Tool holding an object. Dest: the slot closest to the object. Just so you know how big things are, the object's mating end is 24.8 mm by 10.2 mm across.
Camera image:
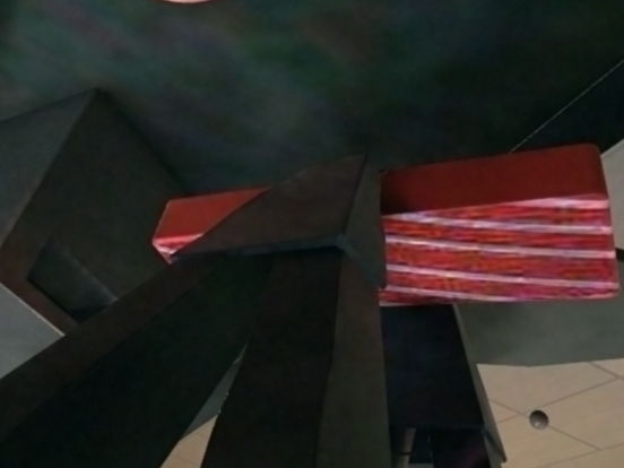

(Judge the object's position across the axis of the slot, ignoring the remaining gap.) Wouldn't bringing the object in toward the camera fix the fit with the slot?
Yes
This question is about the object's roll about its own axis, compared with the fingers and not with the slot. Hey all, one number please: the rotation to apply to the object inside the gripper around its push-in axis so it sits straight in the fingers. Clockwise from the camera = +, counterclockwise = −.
2°
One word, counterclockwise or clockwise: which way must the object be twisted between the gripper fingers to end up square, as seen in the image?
clockwise
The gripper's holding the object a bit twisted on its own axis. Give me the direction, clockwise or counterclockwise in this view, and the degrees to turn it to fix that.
Clockwise, 2°
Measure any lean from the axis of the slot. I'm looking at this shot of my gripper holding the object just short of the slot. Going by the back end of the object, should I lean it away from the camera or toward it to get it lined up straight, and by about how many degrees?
Toward the camera, 2°
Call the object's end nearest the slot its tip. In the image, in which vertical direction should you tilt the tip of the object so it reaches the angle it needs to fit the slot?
Down
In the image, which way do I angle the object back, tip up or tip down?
Tip down
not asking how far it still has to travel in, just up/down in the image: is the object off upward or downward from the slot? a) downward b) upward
b
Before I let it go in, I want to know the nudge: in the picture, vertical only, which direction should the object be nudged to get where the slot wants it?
Down
